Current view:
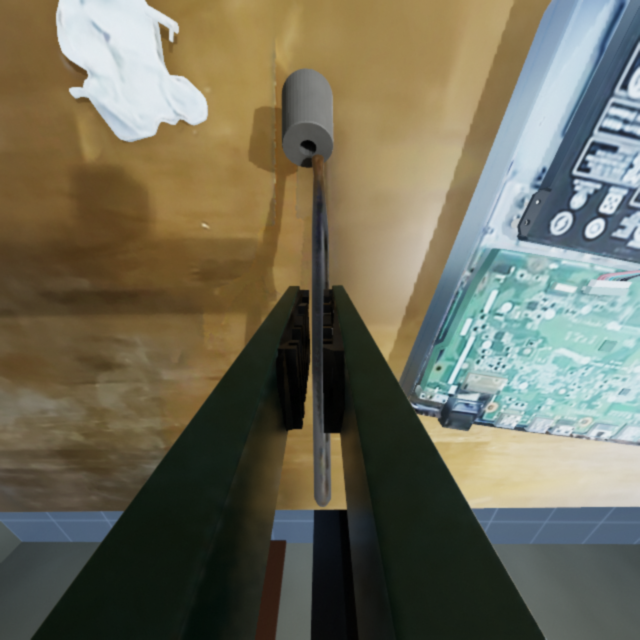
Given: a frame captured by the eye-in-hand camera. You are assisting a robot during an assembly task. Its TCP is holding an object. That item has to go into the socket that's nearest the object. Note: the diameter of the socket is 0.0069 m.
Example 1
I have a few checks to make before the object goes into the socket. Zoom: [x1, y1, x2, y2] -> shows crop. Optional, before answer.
[260, 130, 380, 250]
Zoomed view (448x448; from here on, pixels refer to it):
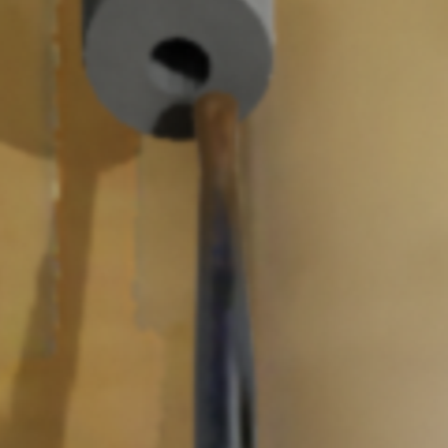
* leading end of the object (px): (215, 110)
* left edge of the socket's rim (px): (146, 66)
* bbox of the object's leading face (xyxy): [192, 90, 238, 128]
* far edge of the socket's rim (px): (179, 94)
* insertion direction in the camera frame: [-0.01, -1.00, 0.03]
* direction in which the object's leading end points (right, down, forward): [-0.01, -1.00, 0.01]
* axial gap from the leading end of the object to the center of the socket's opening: 3 mm
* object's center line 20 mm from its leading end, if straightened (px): (217, 285)
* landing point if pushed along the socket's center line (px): (215, 85)

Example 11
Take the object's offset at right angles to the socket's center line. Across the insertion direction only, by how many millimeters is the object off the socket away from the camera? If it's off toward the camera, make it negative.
+2 mm

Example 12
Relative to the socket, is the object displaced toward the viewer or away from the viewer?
Away from the viewer

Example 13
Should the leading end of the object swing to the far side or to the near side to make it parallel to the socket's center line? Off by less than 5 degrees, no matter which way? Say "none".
none
